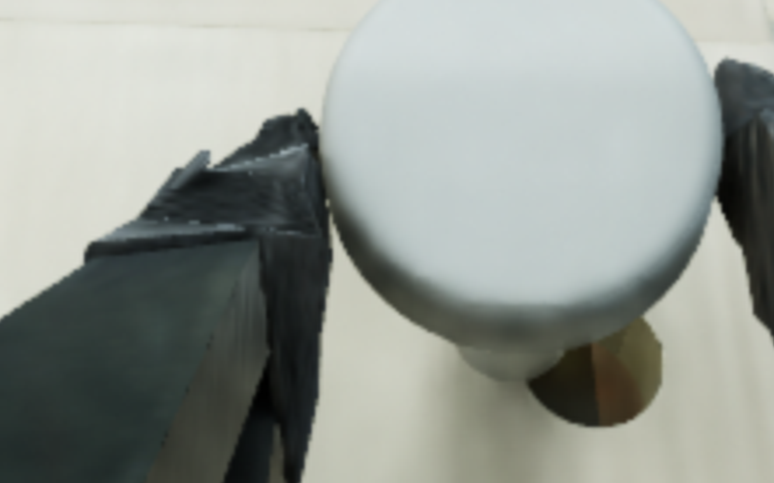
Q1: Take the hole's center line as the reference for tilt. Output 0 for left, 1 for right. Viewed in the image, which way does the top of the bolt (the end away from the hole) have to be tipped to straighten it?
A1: 1
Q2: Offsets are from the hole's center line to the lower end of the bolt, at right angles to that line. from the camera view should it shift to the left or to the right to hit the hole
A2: to the right
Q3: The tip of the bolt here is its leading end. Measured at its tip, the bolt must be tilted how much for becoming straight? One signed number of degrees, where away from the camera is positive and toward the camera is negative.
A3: -13°
